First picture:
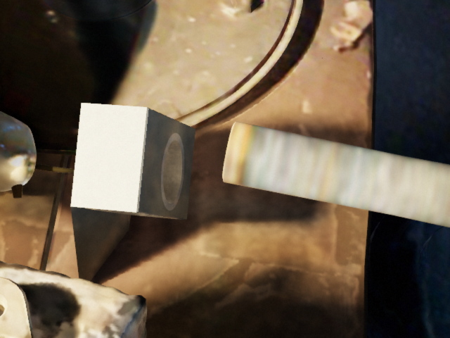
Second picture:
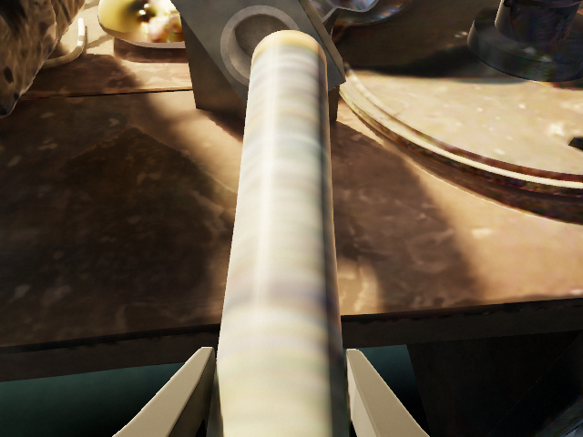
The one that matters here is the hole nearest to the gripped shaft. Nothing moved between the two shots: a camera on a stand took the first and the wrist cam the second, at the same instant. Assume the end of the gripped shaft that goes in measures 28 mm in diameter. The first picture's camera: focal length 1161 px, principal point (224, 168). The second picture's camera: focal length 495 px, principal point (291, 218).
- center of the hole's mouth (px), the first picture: (173, 171)
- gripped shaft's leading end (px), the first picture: (228, 151)
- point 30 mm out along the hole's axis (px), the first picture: (237, 176)
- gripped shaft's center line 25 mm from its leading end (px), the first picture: (282, 162)
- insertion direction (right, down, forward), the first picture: [-0.97, -0.08, 0.25]
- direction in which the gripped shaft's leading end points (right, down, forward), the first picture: [-0.98, -0.20, 0.07]
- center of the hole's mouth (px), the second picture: (262, 49)
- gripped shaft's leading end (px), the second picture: (289, 63)
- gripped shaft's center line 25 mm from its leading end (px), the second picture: (287, 104)
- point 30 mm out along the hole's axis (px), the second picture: (256, 76)
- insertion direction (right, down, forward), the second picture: [0.02, -0.60, 0.80]
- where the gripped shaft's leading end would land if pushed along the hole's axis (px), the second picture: (290, 43)
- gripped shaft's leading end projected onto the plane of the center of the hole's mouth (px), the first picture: (178, 147)
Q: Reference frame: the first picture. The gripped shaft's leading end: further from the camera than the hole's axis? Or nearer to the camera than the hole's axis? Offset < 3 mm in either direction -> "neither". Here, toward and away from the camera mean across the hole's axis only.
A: further
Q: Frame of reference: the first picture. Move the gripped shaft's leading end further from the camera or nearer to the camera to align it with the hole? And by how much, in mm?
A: 5 mm nearer
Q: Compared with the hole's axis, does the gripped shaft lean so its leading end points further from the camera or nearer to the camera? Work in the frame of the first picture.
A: nearer
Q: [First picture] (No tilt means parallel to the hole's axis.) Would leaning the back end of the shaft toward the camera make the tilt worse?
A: No
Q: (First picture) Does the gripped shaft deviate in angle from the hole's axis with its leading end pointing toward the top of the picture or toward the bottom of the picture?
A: up
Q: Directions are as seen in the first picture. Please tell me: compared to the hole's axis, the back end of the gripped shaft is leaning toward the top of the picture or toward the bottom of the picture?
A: down
